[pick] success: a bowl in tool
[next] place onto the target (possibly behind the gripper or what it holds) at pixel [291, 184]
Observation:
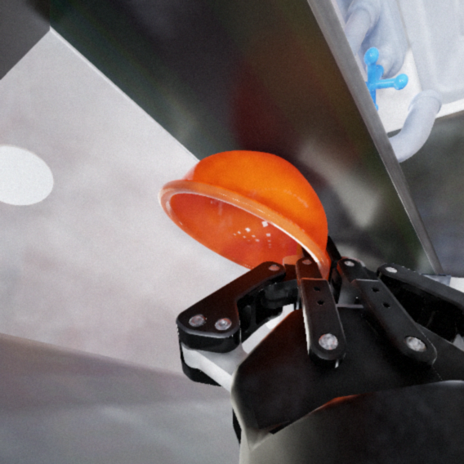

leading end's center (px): (273,179)
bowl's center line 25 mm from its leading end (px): (258,209)
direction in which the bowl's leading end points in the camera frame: [0.40, -0.88, 0.26]
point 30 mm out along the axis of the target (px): (274,221)
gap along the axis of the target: 2.9 mm
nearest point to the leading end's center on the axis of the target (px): (290,188)
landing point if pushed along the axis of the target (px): (275,175)
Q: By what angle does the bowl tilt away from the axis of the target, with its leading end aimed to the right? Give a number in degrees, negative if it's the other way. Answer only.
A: 1
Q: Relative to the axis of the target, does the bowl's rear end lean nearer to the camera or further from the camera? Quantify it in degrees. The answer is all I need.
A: 0°
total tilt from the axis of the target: 1°
